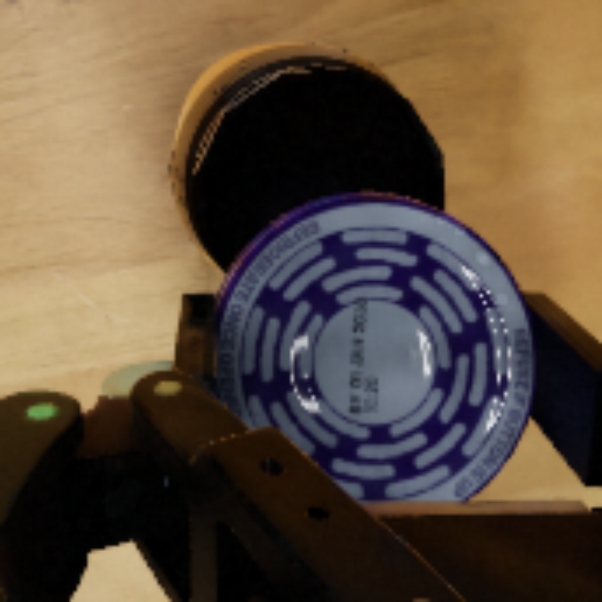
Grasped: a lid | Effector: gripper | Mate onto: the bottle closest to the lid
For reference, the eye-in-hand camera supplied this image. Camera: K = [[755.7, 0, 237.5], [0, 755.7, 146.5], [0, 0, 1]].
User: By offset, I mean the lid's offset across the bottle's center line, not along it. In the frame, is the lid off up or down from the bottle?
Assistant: down
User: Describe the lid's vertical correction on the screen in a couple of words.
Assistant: Move it up
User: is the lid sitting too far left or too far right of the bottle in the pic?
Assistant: too far right
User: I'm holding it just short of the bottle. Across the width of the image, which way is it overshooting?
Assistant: To the right.
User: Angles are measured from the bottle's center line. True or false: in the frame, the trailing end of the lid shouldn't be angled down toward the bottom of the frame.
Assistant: False
